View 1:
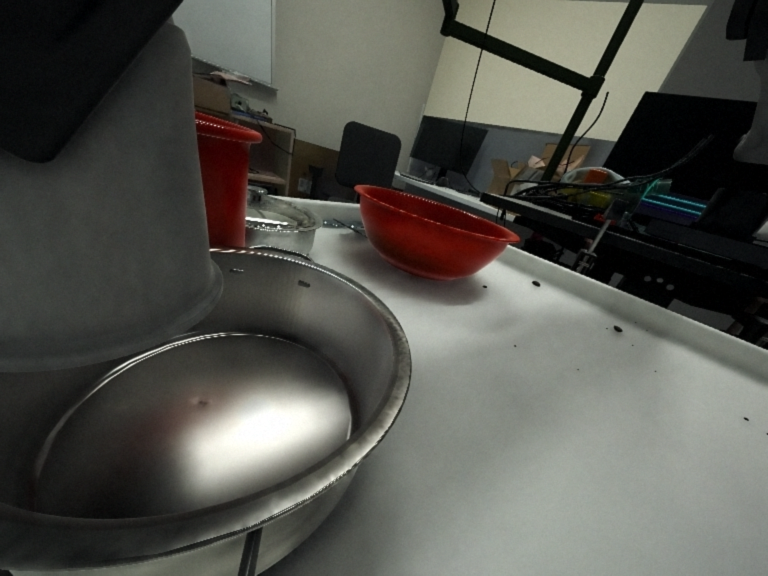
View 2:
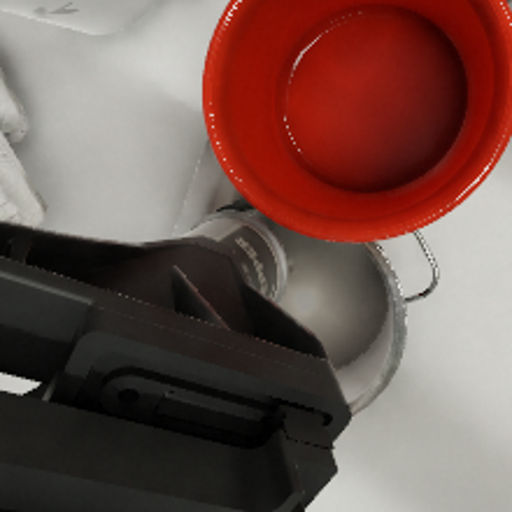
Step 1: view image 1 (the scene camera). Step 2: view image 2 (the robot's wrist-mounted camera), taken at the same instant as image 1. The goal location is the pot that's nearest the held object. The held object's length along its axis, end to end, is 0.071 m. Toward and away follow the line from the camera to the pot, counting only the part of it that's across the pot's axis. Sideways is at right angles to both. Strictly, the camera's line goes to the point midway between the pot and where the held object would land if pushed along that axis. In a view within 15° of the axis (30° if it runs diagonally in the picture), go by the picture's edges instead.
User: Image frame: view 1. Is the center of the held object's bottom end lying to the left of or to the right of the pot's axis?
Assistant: Left

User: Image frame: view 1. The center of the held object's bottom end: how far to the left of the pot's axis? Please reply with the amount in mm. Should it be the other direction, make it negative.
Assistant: 25.2

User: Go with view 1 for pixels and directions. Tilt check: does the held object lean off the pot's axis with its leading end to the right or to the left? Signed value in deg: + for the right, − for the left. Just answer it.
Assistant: 3

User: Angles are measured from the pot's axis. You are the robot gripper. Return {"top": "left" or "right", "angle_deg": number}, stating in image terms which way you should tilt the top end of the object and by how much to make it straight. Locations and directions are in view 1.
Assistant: {"top": "right", "angle_deg": 3}

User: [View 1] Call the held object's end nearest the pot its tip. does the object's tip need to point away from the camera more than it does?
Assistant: no

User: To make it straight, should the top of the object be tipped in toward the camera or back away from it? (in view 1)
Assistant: It should be tipped 5 degrees back away from the camera.
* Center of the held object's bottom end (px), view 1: (102, 290)
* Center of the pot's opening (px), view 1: (236, 315)
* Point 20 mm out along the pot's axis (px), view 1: (239, 245)
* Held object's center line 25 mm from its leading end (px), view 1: (66, 175)
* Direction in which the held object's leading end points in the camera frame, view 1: [-0.27, 0.82, 0.50]
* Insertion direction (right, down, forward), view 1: [-0.27, 0.87, 0.42]
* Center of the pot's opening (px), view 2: (277, 314)
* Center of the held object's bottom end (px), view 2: (234, 265)
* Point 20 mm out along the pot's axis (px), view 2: (265, 332)
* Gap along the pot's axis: 4.9 mm
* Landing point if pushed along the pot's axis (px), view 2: (238, 263)
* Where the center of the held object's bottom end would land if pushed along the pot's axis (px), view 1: (106, 309)
